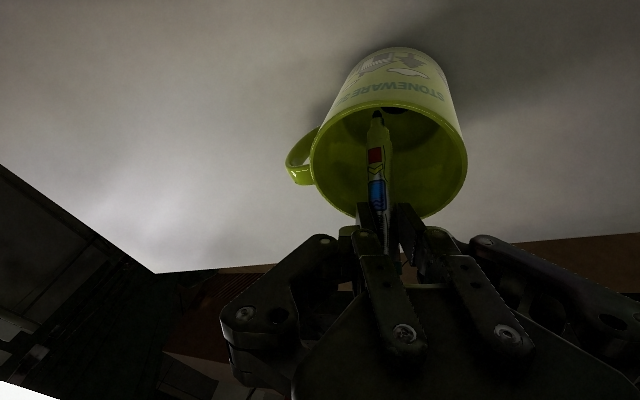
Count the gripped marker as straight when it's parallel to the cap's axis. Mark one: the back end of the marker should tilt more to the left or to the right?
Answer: left

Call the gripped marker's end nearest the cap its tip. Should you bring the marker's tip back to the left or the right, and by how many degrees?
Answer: The right, 15°

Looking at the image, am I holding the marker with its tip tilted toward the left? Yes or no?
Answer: Yes

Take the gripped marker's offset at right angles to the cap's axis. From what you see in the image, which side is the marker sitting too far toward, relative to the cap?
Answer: The left

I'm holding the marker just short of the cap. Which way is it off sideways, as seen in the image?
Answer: Left.

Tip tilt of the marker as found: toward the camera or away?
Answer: As found, the tip is tilted 2° away from the camera.

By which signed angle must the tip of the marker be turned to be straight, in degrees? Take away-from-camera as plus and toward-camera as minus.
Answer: -2°
